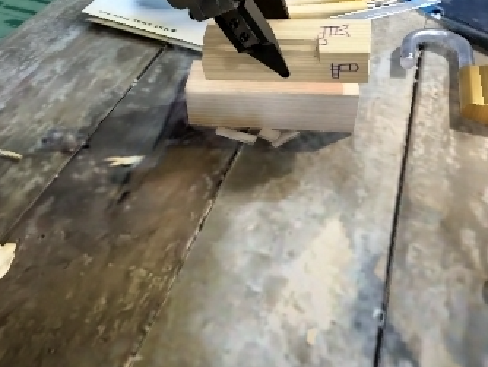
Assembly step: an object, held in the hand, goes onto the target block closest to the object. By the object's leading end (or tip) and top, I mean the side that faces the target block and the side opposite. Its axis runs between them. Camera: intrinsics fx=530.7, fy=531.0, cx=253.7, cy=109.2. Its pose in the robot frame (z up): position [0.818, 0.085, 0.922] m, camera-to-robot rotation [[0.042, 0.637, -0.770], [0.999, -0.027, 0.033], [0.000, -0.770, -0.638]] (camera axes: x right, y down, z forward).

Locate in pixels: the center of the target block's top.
[272, 76]

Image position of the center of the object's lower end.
[287, 65]

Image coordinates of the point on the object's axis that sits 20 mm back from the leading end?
[284, 40]

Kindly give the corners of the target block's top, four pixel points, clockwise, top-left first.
[192, 59], [356, 65], [360, 95], [184, 88]

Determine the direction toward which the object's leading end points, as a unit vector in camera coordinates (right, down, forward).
[0.14, 0.69, 0.71]

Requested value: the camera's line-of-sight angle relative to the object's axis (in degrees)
49°

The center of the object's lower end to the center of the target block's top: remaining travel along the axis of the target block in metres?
0.0097 m

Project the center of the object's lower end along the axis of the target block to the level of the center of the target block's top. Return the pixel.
[287, 77]

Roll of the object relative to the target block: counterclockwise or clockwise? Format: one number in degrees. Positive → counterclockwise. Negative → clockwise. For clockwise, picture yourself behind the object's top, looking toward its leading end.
-7

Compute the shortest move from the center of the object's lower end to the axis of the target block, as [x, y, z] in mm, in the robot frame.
[-1.8, -9.1, 0.0]

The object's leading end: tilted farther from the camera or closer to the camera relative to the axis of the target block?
farther

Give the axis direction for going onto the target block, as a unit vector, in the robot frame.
[0.00, 0.00, -1.00]

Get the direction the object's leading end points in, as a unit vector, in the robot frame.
[-0.10, 0.14, -0.98]

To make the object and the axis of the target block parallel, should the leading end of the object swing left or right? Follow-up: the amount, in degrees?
left, 8°

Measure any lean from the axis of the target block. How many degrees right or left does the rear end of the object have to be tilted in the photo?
8° right.

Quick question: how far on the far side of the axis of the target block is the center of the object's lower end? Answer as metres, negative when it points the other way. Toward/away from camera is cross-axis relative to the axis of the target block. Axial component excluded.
-0.0009
